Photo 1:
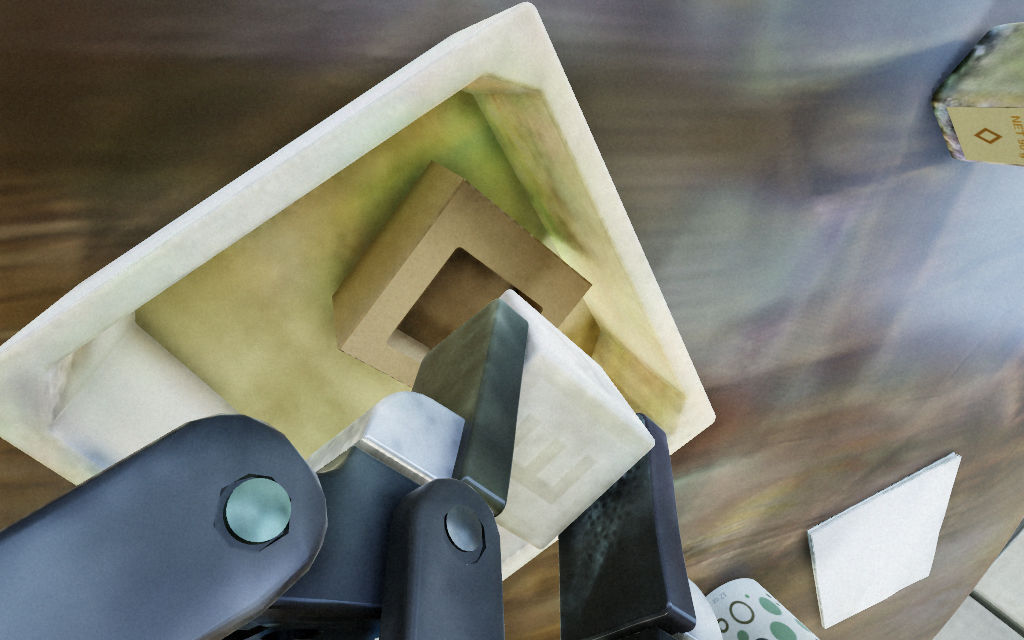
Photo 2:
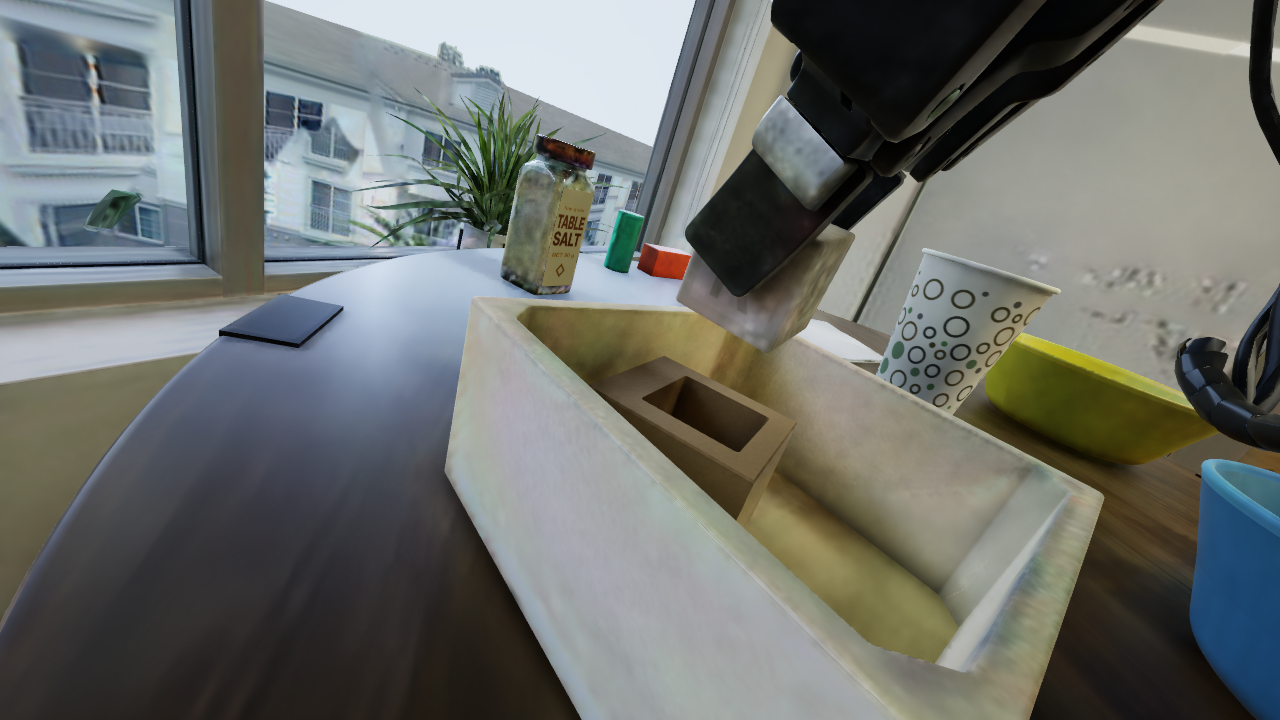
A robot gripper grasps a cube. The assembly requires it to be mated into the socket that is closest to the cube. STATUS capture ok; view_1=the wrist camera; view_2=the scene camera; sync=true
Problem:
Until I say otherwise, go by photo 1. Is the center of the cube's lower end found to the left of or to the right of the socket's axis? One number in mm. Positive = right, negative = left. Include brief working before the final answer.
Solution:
Leading end at [510, 376], socket at [468, 325]
Gap along the axis ≈ 30.5 mm
Pushed straight in, it lands at [473, 323]
Its miss has a component of 5.5 px right
Scale that way ≈ 3.59 px/mm
Offset = 5.5 / 3.59 = 1.5 mm
So: 1.5

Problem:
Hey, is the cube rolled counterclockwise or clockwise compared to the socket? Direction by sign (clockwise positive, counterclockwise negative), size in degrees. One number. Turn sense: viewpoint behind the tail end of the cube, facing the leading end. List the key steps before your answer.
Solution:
Across its leading end, its midline runs from [465, 422] to [557, 328]
Matched to the socket, that would run from [468, 424] to [554, 325]
So it's rolled about 4° clockwise
So: 4

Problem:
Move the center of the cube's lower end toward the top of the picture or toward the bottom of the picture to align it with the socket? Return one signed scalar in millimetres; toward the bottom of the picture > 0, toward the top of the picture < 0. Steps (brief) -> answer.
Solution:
Leading end at [510, 376], socket at [468, 325]
Gap along the axis ≈ 30.5 mm
Pushed straight in, it lands at [473, 323]
Its miss has a component of 1.1 px toward the top of the picture
Scale that way ≈ 3.35 px/mm
Offset = 1.1 / 3.35 = 0.3 mm
So: 0.3

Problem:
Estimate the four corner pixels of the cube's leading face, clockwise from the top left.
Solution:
[508, 285], [602, 366], [512, 455], [413, 386]

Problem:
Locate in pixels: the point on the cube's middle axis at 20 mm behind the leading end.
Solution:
[529, 427]

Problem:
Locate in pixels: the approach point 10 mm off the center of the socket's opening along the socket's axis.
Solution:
[478, 340]

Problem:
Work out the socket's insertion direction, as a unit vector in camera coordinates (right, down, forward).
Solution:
[-0.33, -0.38, 0.86]

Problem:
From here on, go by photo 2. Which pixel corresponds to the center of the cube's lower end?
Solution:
[742, 315]

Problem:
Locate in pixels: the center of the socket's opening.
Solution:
[708, 409]

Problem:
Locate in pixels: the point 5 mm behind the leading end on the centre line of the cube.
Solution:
[749, 300]

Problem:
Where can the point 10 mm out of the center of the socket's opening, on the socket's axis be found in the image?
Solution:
[719, 380]

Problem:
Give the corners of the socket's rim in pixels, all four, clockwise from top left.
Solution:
[640, 398], [685, 375], [770, 418], [738, 453]

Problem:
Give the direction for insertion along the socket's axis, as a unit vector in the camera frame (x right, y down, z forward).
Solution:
[-0.29, 0.89, 0.36]

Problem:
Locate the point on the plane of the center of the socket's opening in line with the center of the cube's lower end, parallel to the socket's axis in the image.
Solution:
[706, 406]

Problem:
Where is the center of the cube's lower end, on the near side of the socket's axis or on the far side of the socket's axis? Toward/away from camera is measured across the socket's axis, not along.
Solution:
far side

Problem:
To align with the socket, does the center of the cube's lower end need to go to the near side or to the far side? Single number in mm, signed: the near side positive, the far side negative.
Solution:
1.2

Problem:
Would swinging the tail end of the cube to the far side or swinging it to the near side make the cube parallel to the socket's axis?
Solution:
far side

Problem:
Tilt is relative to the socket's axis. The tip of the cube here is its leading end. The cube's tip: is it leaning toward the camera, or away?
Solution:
away
